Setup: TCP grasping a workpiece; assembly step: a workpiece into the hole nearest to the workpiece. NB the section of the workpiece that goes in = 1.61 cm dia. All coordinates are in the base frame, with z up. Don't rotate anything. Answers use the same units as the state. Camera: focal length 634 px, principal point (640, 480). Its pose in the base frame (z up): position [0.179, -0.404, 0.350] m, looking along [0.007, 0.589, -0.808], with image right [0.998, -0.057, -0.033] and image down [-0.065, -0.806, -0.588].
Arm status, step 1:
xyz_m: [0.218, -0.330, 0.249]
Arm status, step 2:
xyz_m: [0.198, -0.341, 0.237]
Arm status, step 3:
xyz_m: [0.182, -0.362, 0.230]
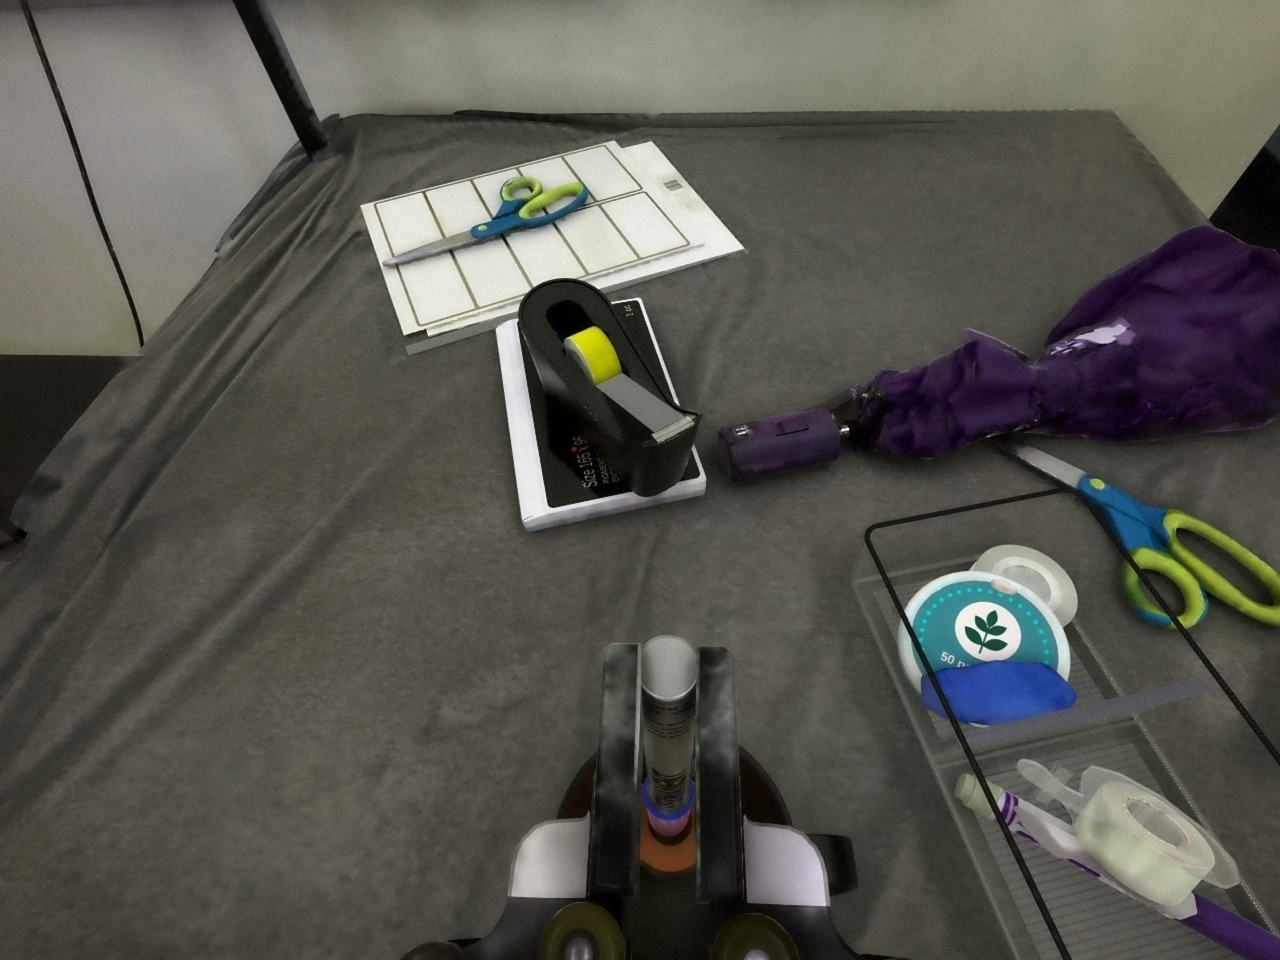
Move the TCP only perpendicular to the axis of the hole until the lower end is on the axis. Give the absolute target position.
[0.182, -0.364, 0.230]

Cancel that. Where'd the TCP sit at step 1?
[0.218, -0.330, 0.249]

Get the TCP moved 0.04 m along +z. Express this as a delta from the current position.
[0.000, 0.000, 0.040]
